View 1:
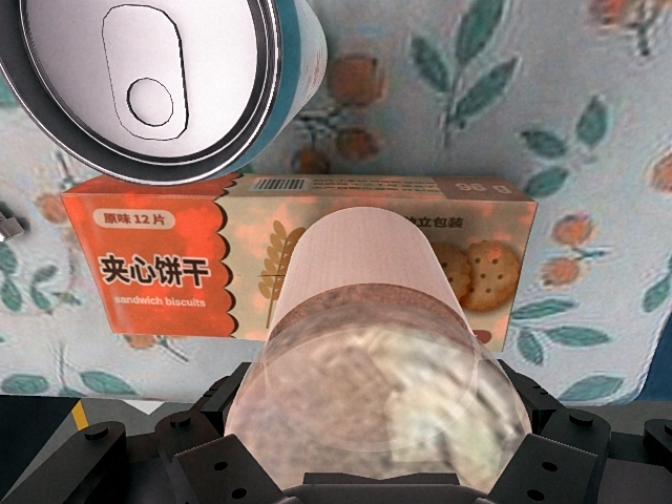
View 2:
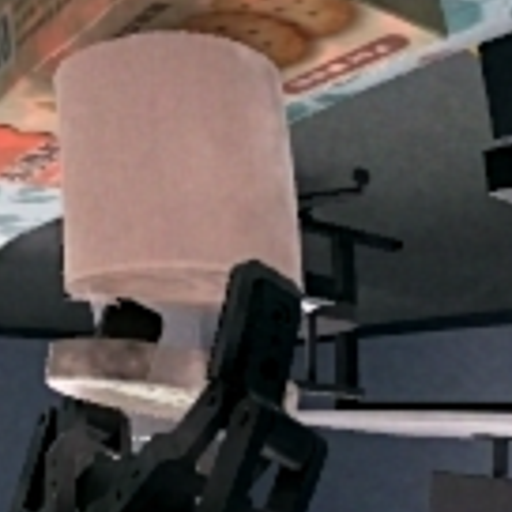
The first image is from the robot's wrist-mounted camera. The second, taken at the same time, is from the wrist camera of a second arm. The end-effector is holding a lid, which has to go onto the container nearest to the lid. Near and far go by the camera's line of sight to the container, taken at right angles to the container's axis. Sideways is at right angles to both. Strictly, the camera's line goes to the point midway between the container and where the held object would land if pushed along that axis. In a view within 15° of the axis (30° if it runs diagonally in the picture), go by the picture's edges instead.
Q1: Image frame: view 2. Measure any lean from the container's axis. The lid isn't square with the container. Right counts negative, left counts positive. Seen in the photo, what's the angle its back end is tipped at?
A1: 8°
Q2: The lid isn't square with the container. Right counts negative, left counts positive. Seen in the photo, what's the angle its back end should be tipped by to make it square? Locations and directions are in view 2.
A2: -8°
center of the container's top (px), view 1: (369, 372)
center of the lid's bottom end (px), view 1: (373, 429)
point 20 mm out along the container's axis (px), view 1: (373, 418)
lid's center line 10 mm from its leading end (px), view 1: (375, 457)
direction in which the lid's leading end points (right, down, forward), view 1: [0.04, -0.30, 0.95]
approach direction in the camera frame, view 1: [0.02, -0.44, 0.90]
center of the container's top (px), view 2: (183, 284)
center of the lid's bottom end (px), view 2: (174, 368)
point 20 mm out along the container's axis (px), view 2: (185, 346)
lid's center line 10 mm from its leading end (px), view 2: (170, 399)
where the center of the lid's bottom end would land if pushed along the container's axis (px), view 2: (172, 283)
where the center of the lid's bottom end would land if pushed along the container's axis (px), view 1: (368, 364)
